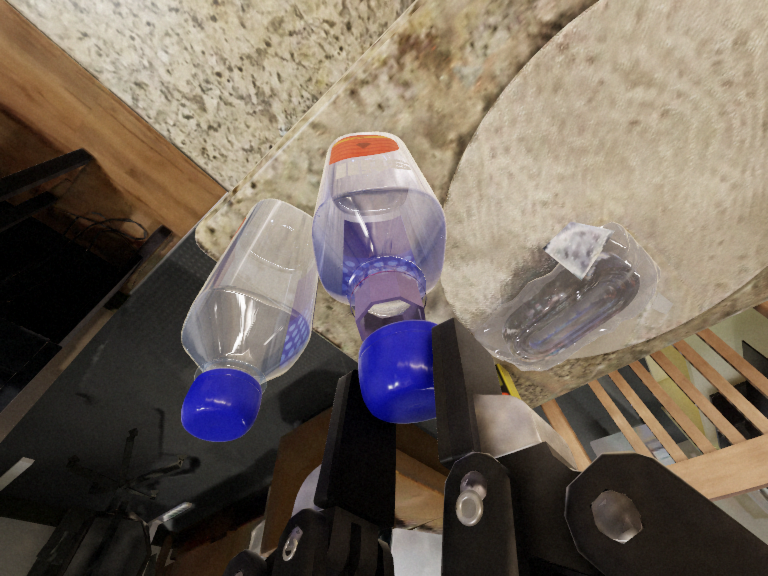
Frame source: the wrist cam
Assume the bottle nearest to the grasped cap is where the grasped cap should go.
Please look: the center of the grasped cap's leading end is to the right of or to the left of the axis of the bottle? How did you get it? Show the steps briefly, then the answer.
Leading end at x=405, y=346, bottle at x=391, y=325
Gap along the axis ≈ 12.4 mm
Pushed straight on, it lands at x=400, y=321
Its miss has a component of 9.2 px to the right
Scale that way ≈ 2.76 px/mm
Offset = 9.2 / 2.76 = 3.3 mm
Answer: right
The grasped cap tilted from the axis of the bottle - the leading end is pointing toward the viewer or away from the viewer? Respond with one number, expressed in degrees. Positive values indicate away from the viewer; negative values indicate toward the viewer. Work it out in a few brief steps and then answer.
If it were straight, the grasped cap would be seen about 48° from end-on
It's seen about 58° from end-on
Its rear end leans 58 - 48 = 10° away from the viewer, so its leading end points toward the viewer
Answer: -10
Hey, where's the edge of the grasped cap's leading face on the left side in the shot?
x=359, y=354
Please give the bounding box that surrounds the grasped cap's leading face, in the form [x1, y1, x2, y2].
[358, 317, 451, 370]
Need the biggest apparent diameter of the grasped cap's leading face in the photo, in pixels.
95 px
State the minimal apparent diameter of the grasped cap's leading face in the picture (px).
51 px
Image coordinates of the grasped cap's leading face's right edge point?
x=451, y=338
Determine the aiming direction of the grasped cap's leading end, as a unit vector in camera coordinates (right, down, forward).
[-0.12, -0.73, 0.68]
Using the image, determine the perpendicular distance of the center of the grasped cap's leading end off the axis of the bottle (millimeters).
3.5 mm
